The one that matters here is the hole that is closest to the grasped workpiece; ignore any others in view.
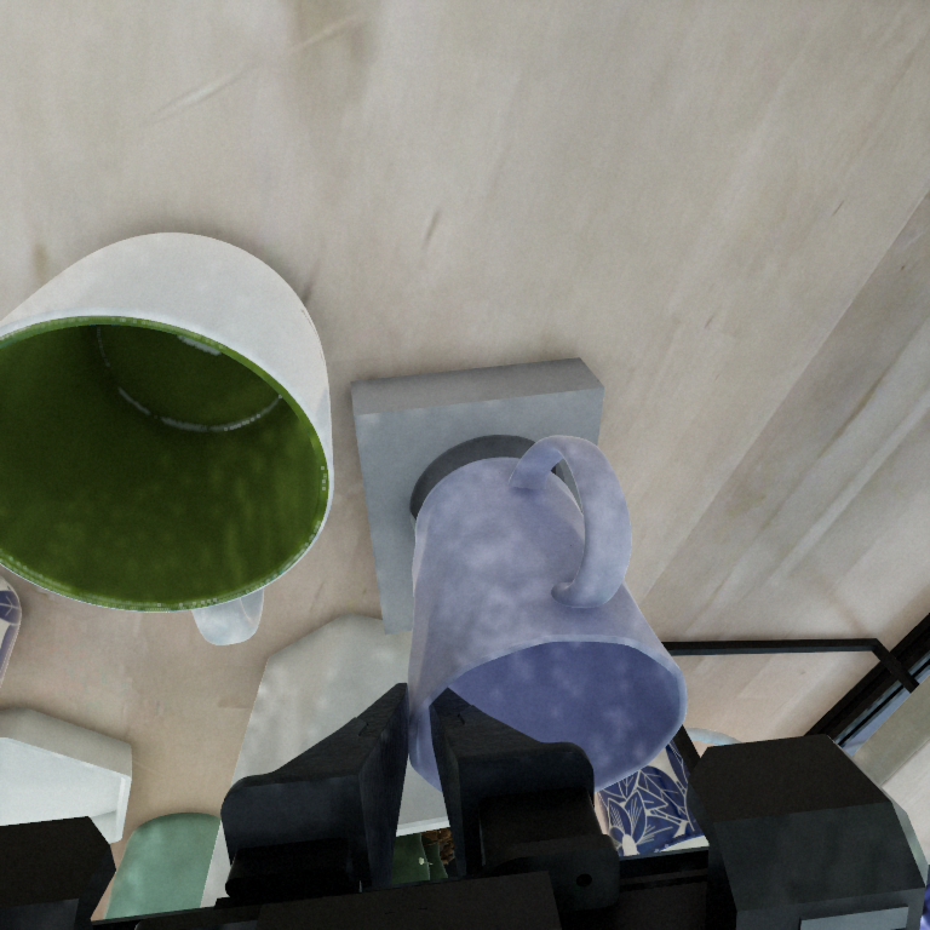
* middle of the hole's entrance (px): [488, 502]
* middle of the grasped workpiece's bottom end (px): [495, 522]
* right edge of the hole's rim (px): [563, 475]
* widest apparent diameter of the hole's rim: 159 px
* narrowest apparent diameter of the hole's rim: 122 px
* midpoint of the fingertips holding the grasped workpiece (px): [418, 687]
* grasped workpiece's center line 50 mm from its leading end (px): [517, 607]
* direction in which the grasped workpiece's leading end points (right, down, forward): [-0.12, -0.55, 0.83]
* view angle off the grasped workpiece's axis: 40 degrees
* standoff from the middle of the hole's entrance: 12.8 mm
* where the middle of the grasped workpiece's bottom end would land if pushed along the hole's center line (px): [488, 504]

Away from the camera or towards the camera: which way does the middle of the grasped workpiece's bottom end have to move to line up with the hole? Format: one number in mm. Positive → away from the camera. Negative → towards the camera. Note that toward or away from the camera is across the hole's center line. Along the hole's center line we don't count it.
-0.9

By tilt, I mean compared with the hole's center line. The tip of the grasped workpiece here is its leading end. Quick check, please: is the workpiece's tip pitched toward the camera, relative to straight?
No

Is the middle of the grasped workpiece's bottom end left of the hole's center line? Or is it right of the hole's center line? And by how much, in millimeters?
left, 0.4 mm

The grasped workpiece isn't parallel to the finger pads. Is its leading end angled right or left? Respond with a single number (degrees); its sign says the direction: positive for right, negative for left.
-1

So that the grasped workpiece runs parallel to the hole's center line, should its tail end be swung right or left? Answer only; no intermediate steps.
right

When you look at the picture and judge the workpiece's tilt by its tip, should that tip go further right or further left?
The tip should go further left.
